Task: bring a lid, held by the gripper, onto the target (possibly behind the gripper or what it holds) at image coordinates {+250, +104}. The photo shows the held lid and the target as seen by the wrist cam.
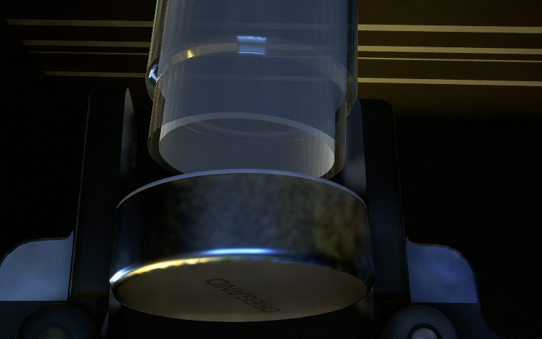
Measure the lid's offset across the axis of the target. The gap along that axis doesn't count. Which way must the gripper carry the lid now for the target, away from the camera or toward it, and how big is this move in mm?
Away from the camera, 8.2 mm.
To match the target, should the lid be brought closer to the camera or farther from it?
Farther
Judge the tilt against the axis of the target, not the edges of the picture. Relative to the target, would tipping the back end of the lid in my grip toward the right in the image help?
No
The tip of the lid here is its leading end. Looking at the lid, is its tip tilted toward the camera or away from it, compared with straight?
away
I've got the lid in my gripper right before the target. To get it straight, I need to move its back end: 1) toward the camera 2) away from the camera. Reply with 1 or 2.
2
